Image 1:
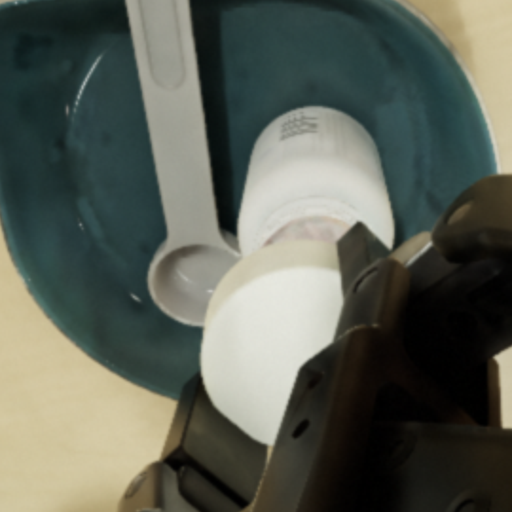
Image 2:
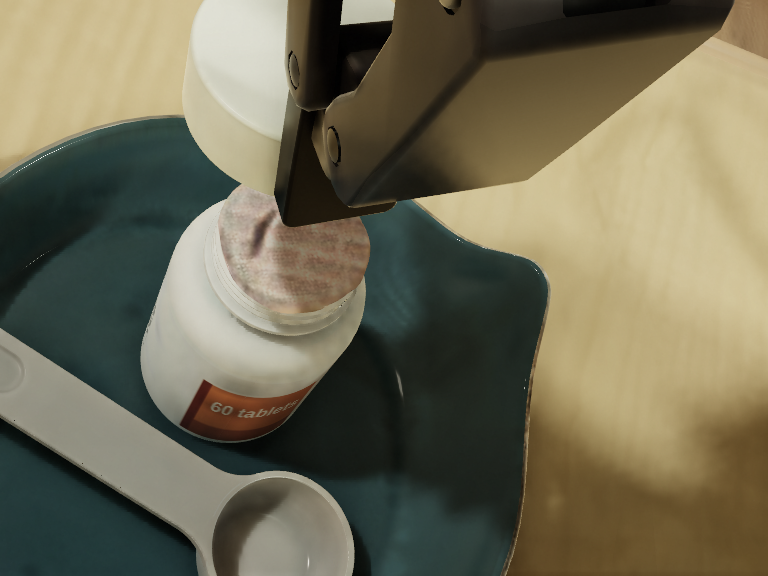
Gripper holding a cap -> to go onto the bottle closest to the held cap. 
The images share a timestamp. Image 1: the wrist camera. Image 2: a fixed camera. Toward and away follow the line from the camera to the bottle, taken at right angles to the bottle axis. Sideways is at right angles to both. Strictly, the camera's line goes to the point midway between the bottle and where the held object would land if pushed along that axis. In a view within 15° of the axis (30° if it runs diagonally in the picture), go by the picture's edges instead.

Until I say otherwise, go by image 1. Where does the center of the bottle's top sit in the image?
[316, 275]

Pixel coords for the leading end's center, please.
[302, 330]

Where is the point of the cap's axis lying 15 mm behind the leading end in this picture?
[304, 360]

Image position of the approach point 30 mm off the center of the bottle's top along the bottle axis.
[317, 329]

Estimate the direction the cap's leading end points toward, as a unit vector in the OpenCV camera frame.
[-0.08, -0.41, 0.91]

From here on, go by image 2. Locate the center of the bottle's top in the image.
[296, 240]

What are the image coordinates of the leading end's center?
[297, 107]

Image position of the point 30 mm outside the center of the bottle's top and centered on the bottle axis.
[332, 178]

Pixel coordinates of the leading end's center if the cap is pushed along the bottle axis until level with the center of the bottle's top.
[244, 222]

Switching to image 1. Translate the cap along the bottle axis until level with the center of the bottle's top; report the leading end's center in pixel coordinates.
[303, 237]

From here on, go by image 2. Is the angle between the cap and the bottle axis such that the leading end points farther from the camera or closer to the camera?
Closer

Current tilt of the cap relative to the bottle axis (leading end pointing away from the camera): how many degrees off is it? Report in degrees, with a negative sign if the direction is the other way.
-4

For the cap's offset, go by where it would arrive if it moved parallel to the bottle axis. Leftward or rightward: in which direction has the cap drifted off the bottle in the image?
Leftward

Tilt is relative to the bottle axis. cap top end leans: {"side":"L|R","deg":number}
{"side":"L","deg":7}
